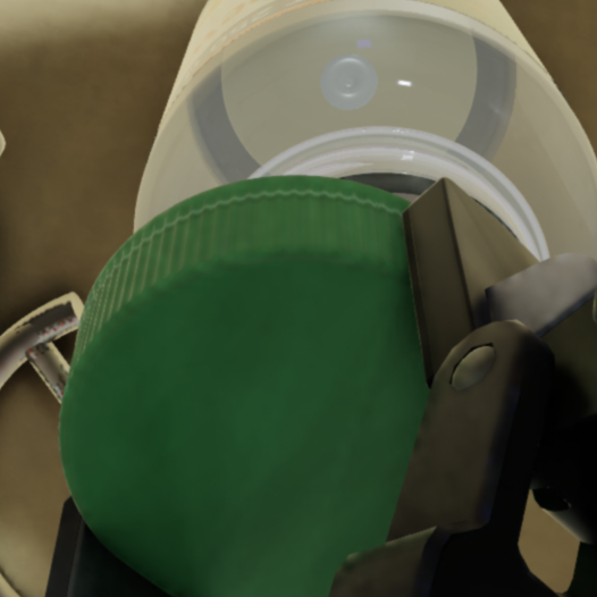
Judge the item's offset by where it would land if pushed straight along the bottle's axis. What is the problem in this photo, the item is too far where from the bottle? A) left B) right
A
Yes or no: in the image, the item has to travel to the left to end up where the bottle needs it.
No
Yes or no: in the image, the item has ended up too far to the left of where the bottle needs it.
Yes
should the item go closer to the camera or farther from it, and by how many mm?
farther from the camera, 2.6 mm
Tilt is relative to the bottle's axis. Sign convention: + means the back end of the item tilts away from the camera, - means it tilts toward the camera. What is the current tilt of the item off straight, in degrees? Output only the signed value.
+9
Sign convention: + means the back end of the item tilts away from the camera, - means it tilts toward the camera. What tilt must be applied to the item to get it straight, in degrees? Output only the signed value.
-9
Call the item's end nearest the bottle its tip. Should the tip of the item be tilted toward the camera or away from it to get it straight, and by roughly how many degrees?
Away from the camera, 9°
